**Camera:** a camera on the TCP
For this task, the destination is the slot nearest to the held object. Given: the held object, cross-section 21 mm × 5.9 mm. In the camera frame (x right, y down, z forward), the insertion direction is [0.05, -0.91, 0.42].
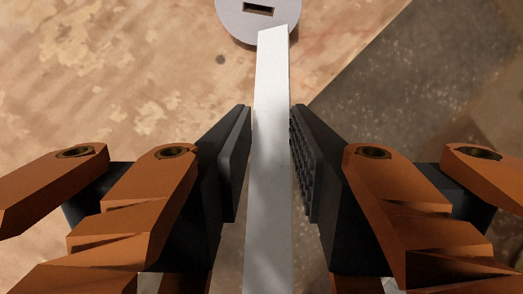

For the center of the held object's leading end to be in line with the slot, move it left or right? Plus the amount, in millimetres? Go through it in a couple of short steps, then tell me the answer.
Leading end at [273, 31], slot at [258, 9]
Gap along the axis ≈ 26.8 mm
Pushed straight in, it lands at [274, 7]
Its miss has a component of 16.0 px right
Scale that way ≈ 1.31 px/mm
Offset = 16.0 / 1.31 = 12.2 mm
So: 12.2 mm left
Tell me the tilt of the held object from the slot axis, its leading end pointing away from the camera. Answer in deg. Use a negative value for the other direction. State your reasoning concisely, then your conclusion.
Leading end at [273, 31]
50 mm back along its center line: [272, 88]
If it were straight, that would be at [271, 87]
The difference has a component of 1.0 px farther from the camera
At about 1.1 px/mm, that's 1.0 / 1.1 = 0.9 mm
Its back end leans asin(0.9 / 50) = 1° that way, so its leading end points closer to the camera
So: -1
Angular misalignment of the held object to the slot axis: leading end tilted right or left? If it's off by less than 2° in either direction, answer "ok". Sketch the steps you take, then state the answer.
Leading end at [273, 31]
50 mm back along its center line: [272, 88]
If it were straight, that would be at [271, 87]
The difference has a component of 0.8 px right
At about 1.64 px/mm, that's 0.8 / 1.64 = 0.5 mm
Its back end leans asin(0.5 / 50) = 1° that way, so its leading end points left
So: ok
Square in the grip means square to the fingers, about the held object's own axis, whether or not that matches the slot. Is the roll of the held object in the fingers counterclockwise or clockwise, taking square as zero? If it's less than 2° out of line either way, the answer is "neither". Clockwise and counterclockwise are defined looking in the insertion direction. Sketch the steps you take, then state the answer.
Across its leading end, its midline runs from [259, 34] to [288, 27]
Square in the fingers, that would run from [258, 31] to [288, 31]
So it's rolled about 15° counterclockwise
So: counterclockwise
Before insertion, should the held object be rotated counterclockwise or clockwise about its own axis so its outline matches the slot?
clockwise
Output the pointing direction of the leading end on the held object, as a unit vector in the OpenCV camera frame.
[0.04, -0.92, 0.40]
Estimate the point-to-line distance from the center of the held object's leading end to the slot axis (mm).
12.5
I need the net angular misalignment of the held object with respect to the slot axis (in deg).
1
